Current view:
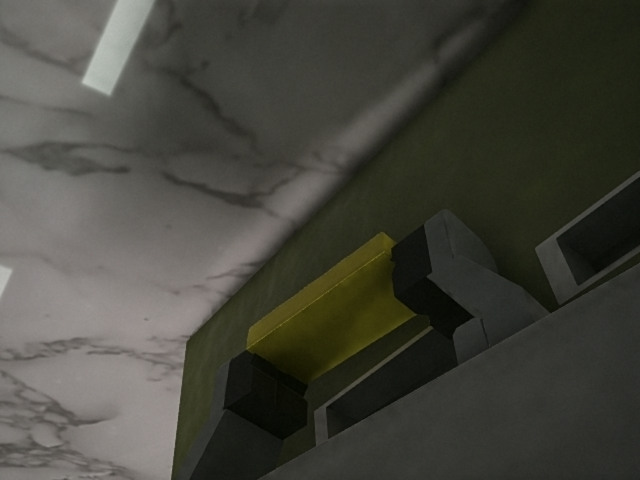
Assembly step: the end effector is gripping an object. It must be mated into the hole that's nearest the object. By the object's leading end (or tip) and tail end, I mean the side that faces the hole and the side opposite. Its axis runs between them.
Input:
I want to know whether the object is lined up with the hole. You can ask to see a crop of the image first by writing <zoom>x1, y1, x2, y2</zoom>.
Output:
<zoom>210, 100, 590, 480</zoom>
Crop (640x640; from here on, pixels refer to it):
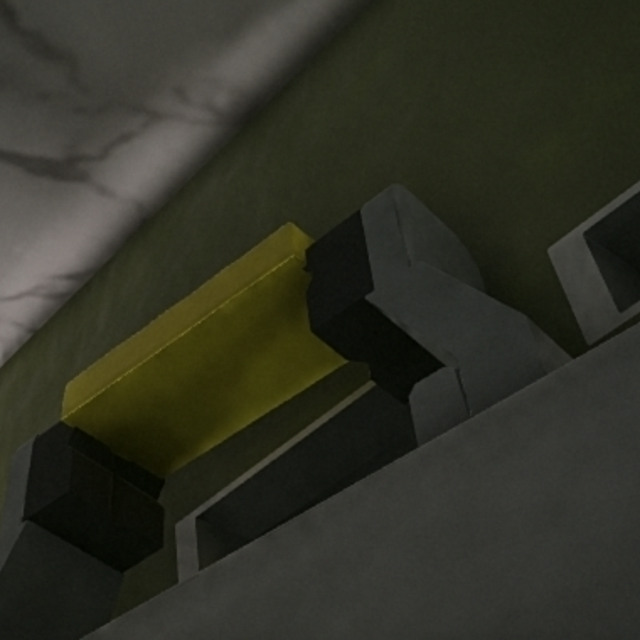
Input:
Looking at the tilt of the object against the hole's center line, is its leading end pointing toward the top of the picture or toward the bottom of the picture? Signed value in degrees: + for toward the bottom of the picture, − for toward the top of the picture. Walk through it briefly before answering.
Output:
Leading end at [266, 394]
10 mm back along its center line: [217, 359]
If it were straight, that would be at [211, 368]
The difference has a component of 10.5 px toward the top of the picture
At about 7.37 px/mm, that's 10.5 / 7.37 = 1.4 mm
Its tail end leans asin(1.4 / 10) = 8° that way, so its leading end points toward the bottom of the picture
So: 8
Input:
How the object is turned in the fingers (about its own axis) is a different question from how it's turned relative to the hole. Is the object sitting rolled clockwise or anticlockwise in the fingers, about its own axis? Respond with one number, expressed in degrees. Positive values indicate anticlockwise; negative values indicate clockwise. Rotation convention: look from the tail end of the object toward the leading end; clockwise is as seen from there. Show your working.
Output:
Across its leading end, its midline runs from [159, 463] to [388, 316]
Square in the fingers, that would run from [159, 463] to [388, 316]
So it's rolled about 0°
So: 0
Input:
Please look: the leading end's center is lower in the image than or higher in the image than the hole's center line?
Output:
higher
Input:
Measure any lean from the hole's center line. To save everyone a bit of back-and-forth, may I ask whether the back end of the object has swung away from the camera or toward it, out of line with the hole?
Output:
Toward
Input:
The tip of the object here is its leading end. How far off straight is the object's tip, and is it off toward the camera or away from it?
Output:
2°, away from the camera
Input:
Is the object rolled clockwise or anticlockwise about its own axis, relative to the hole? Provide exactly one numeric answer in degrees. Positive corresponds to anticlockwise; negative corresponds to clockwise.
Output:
1
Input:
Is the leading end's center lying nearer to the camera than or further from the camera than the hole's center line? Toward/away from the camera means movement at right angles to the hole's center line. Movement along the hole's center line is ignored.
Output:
further
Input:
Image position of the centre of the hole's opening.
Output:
[311, 475]
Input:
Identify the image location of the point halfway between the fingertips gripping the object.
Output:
[225, 344]
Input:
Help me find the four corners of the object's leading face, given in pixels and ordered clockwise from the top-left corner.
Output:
[159, 445], [384, 298], [392, 334], [158, 482]
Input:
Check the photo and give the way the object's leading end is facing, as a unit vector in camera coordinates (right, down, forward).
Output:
[0.70, 0.54, 0.46]
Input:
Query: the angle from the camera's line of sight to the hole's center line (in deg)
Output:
51°
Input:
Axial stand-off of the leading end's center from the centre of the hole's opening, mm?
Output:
6.1 mm
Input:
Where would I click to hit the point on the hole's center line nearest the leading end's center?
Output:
[278, 460]
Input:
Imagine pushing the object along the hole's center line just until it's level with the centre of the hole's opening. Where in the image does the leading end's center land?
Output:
[298, 409]
